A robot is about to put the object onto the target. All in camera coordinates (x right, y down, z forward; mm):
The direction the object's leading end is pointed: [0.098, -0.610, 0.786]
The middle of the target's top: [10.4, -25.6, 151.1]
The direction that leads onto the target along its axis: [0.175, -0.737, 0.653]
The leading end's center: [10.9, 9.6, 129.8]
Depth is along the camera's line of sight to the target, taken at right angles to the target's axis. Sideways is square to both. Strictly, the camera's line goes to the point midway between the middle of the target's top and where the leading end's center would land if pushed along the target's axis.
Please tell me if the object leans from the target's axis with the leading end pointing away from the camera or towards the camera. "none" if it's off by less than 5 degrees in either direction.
Away

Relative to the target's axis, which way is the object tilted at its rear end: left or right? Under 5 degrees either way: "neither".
neither

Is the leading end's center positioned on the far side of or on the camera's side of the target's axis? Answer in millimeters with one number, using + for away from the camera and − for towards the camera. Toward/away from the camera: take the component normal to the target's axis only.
7

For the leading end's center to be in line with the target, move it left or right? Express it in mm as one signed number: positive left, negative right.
8
